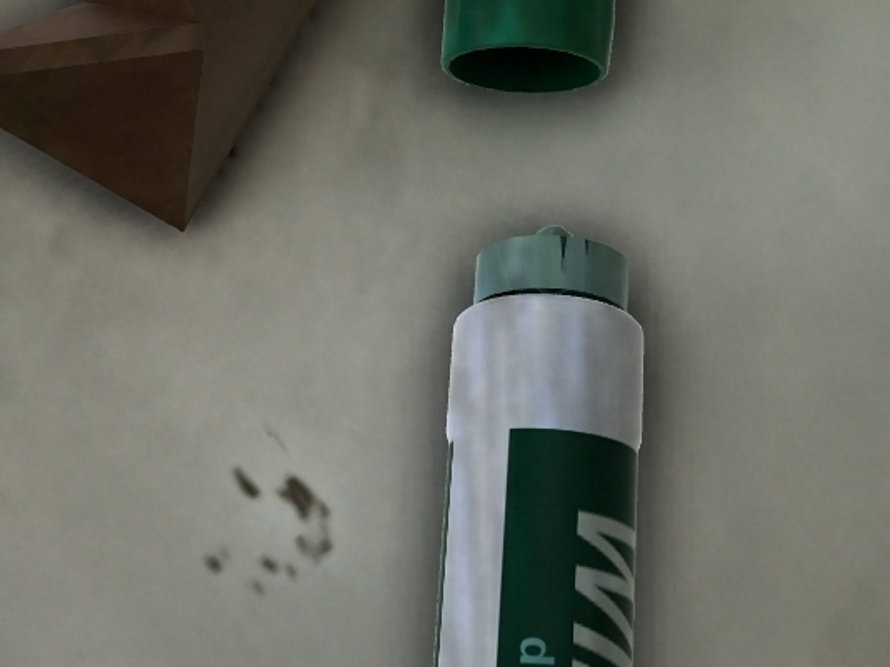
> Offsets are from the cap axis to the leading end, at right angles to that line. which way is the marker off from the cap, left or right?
right
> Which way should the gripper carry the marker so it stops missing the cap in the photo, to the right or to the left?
It should carry it to the left.
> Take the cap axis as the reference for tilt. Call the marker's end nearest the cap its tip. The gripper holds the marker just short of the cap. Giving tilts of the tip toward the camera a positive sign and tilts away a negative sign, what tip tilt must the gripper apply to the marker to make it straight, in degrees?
+11°
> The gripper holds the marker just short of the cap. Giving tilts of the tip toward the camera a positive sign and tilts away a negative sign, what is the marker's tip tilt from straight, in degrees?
-11°
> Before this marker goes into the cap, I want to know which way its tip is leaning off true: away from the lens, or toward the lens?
Away from the lens
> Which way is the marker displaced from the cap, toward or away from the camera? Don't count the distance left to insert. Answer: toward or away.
toward
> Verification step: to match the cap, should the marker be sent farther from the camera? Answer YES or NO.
YES
